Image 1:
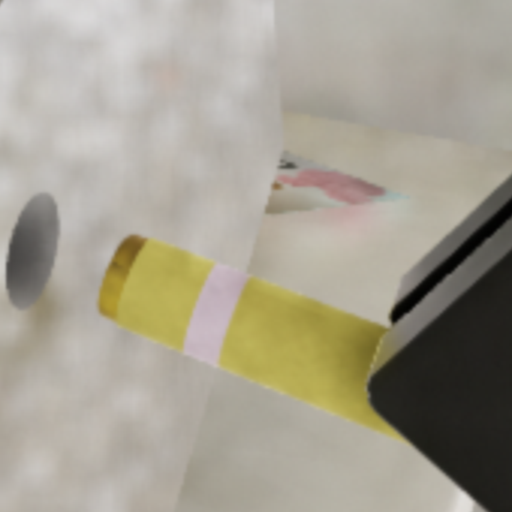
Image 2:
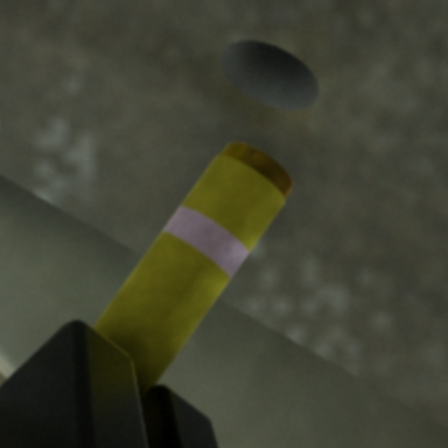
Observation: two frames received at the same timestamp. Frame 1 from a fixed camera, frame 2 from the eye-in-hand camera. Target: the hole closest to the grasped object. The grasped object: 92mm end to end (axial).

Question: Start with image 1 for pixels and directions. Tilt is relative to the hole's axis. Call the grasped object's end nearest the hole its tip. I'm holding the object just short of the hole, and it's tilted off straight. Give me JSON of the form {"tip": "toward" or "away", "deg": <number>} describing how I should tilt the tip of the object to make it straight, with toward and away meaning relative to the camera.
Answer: {"tip": "away", "deg": 6}
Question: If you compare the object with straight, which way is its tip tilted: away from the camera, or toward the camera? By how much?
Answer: Toward the camera, 6 degrees
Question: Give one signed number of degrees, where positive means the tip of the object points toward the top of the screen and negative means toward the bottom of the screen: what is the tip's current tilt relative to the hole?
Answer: 11
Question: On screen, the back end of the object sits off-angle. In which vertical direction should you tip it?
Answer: Up
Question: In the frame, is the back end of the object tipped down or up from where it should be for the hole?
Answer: down
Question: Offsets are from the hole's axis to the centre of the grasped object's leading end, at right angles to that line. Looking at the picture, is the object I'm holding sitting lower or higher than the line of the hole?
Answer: lower
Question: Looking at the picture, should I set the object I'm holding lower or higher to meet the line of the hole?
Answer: higher
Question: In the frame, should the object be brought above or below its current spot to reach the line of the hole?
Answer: Above
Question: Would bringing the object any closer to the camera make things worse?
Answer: No
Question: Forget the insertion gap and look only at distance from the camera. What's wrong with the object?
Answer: Too far from the camera.
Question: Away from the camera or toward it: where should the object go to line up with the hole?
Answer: Toward it
